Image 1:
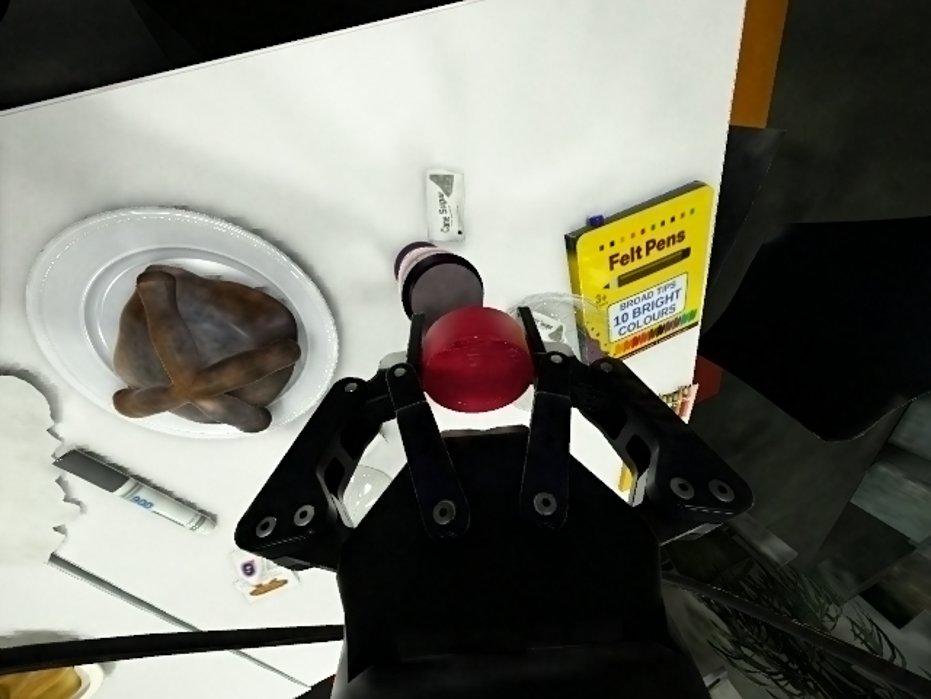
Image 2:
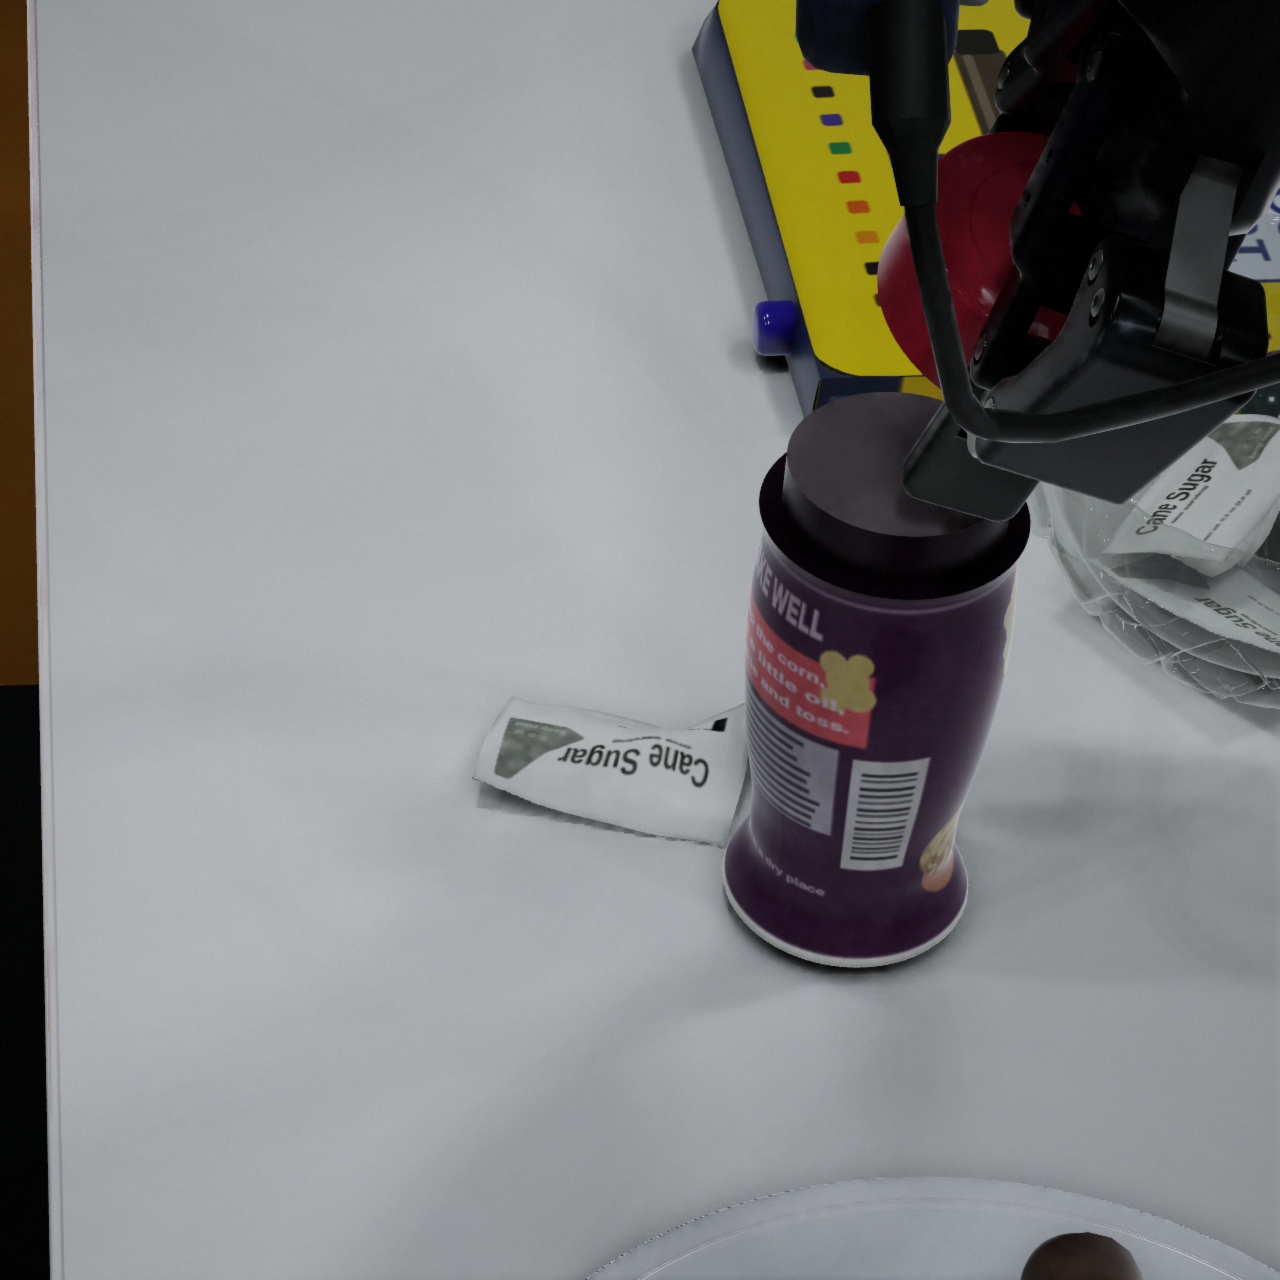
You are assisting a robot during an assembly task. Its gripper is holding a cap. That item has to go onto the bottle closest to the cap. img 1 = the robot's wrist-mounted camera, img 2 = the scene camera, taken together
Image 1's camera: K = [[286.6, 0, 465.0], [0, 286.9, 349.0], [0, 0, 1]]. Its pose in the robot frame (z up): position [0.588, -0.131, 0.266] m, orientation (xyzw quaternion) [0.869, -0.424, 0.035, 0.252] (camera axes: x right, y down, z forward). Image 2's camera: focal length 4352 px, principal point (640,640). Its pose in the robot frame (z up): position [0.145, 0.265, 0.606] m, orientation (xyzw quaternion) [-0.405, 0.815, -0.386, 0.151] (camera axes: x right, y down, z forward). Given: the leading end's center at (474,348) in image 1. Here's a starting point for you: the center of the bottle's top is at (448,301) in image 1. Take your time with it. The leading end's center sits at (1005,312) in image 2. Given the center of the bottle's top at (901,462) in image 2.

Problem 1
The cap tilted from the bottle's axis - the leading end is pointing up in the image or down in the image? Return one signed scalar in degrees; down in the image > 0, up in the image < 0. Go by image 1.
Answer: -17
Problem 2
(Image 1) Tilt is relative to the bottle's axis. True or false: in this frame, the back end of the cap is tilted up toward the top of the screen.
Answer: False
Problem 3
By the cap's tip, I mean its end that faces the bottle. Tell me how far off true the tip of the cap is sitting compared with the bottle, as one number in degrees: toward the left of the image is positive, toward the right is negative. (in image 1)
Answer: -12°
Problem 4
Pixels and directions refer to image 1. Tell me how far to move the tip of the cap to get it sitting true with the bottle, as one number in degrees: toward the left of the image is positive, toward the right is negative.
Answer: 12°
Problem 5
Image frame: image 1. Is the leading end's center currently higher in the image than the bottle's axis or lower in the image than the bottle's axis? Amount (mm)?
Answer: lower, 15 mm
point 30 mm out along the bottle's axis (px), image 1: (462,318)
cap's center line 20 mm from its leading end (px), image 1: (478,378)
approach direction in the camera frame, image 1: [-0.27, -0.41, 0.87]
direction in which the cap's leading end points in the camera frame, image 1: [-0.06, -0.67, 0.74]
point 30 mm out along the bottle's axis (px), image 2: (919,331)
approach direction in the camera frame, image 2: [-0.07, 0.75, 0.66]
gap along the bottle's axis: 34 mm
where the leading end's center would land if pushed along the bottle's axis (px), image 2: (983,459)
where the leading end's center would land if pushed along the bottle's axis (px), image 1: (457,325)
